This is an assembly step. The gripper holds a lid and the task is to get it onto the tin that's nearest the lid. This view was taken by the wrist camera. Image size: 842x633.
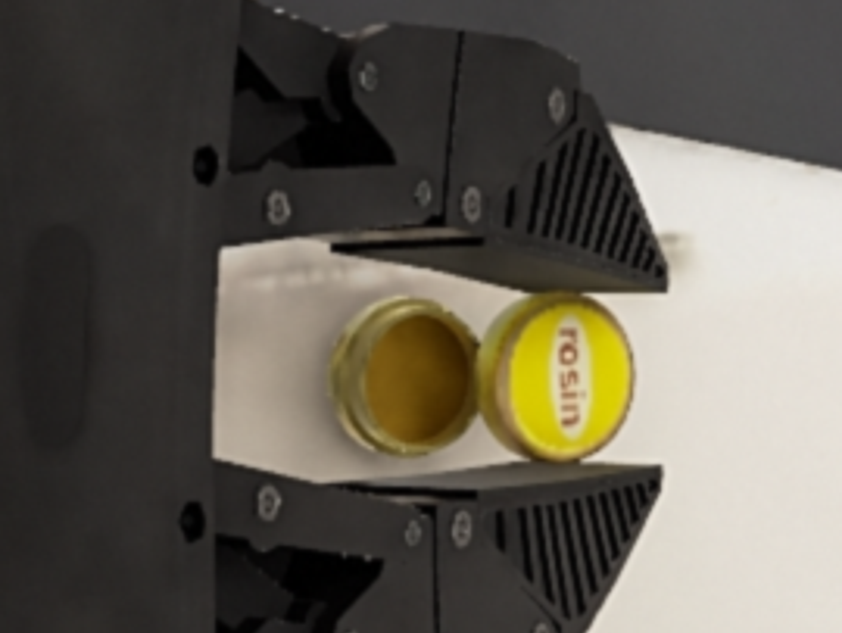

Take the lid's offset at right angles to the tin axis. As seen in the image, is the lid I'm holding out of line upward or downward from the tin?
upward

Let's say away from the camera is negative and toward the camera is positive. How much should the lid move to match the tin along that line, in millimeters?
+15 mm

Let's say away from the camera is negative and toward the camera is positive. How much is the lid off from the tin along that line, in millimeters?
-15 mm

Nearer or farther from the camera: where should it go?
nearer

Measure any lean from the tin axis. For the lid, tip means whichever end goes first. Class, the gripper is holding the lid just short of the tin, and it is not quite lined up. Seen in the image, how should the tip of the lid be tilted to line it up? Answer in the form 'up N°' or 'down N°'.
up 4°

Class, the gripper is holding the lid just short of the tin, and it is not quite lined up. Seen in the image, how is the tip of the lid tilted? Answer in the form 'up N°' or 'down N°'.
down 4°
